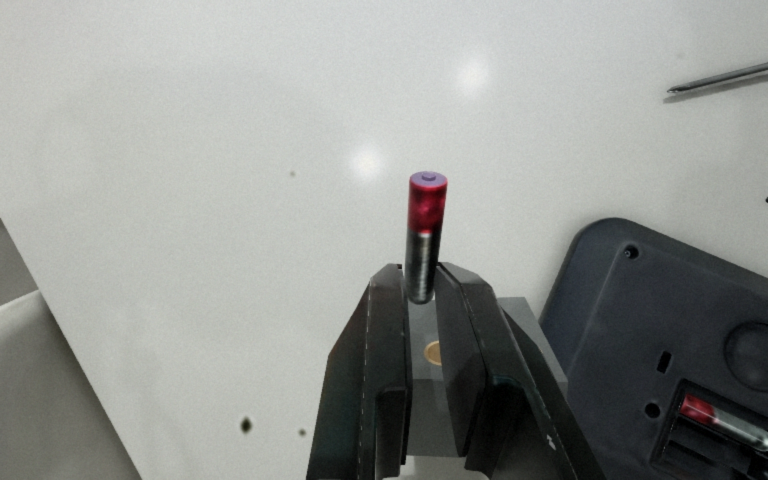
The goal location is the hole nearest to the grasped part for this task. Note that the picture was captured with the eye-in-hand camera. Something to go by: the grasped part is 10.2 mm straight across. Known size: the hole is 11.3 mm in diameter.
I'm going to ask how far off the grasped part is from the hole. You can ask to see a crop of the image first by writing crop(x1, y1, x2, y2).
crop(230, 140, 510, 420)
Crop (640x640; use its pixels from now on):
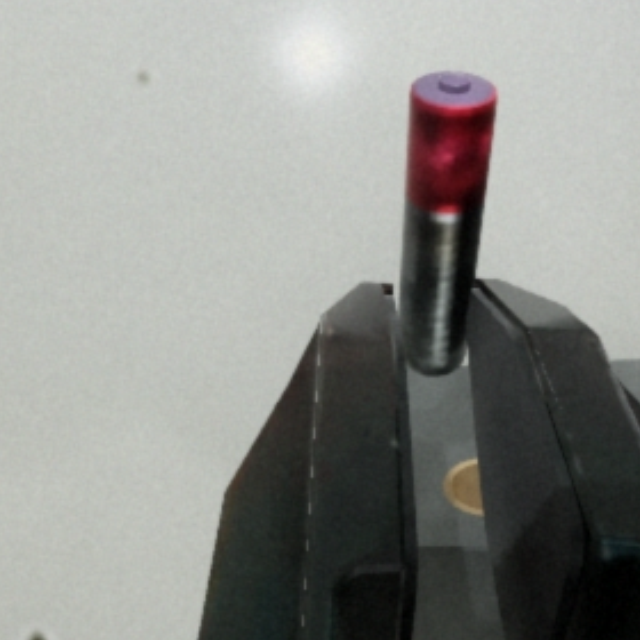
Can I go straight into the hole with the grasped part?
No. Tilt the grasped part's tail end 8° to the left and 15° away from the viewer, pivoting on its leading end. Shift the grasped part 6.9 mm to the right and 1.0 mm away from the viewer. Then push it straight in.
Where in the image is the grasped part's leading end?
[430, 354]
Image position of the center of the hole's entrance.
[486, 485]
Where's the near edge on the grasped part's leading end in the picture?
[430, 380]
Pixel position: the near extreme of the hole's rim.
[489, 509]
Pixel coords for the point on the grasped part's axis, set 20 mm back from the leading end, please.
[439, 247]
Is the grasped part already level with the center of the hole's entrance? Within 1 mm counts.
no
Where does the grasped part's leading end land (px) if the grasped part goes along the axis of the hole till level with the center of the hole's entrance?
[443, 491]
